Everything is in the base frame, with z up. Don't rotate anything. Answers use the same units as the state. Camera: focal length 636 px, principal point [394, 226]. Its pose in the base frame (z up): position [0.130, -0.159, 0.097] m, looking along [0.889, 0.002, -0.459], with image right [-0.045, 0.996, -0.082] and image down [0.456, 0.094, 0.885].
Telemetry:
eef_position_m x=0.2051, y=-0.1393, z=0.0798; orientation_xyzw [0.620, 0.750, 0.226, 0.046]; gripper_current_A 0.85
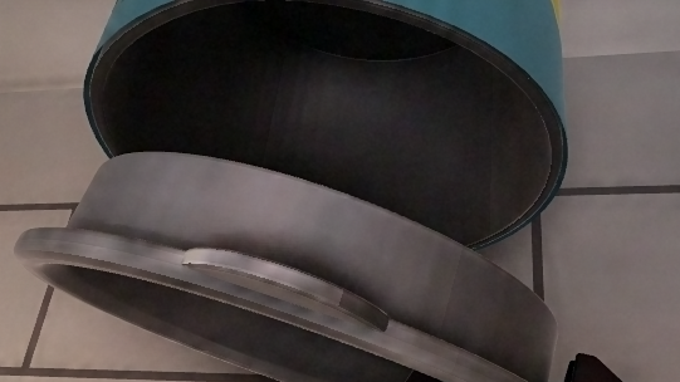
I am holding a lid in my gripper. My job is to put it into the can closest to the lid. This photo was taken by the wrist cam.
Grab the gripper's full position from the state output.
x=0.2051, y=-0.1393, z=0.0798
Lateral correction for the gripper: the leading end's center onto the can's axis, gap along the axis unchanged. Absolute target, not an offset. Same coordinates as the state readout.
x=0.2048, y=-0.1410, z=0.0798
